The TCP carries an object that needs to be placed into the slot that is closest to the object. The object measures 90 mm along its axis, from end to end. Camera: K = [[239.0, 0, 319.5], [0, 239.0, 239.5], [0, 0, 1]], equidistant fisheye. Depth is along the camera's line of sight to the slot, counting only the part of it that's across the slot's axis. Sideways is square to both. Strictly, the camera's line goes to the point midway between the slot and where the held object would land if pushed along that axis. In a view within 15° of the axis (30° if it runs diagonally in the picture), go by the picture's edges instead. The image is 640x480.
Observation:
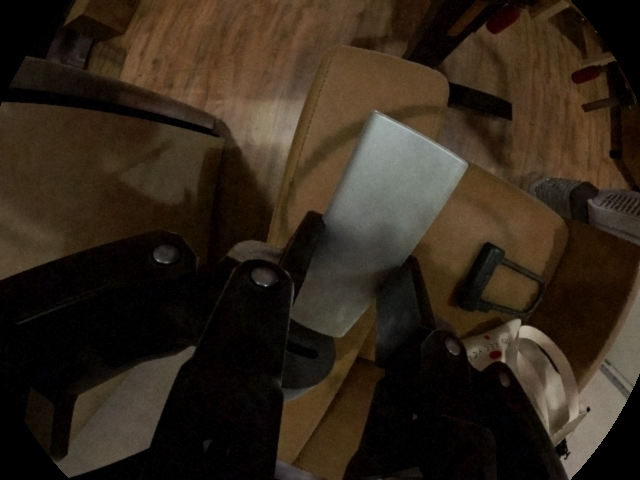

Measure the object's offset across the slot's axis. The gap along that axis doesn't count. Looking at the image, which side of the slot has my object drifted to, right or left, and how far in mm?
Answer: Right, 2 mm

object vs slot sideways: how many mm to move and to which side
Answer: 2 mm, left

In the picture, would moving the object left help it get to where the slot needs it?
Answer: Yes

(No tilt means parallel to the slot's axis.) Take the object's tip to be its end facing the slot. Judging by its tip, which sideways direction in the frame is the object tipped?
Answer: Right

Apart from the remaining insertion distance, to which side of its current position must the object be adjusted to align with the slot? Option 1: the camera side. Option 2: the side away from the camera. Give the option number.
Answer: 1
